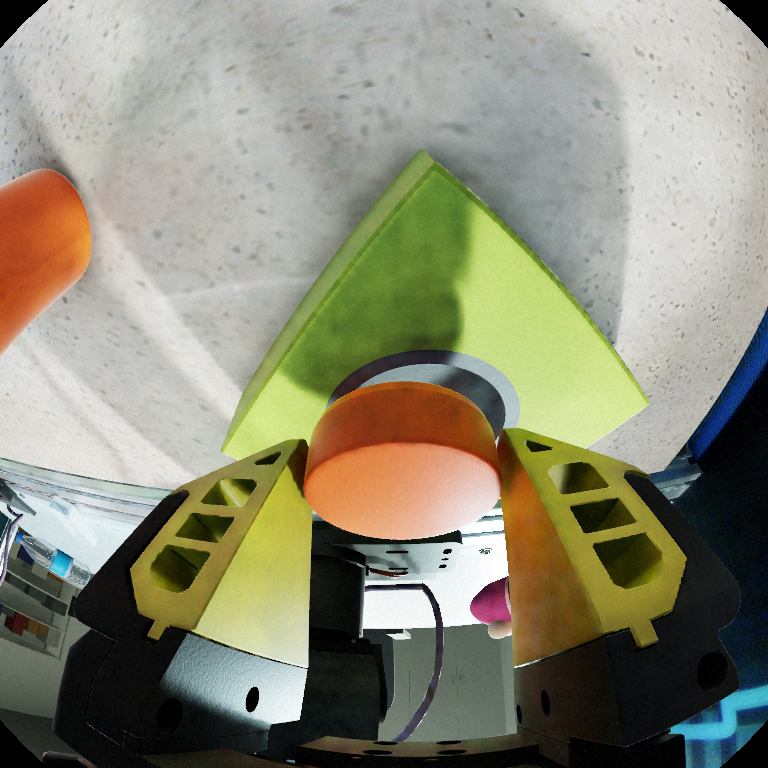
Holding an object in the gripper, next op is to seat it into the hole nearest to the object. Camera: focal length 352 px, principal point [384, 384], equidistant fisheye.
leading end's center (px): [402, 446]
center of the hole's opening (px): [423, 428]
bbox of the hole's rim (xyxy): [339, 364, 505, 473]
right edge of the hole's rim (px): [504, 422]
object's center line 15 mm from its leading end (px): [403, 491]
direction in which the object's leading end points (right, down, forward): [0.02, -0.67, 0.74]
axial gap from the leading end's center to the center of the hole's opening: 10 mm
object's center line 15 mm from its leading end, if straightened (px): [403, 492]
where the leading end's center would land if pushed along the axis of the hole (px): [401, 420]
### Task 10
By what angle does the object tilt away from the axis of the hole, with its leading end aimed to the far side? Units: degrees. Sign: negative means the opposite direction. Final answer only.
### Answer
+1
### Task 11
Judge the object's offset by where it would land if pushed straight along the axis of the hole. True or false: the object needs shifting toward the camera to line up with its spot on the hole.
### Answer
False
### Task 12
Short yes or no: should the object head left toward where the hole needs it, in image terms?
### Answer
No
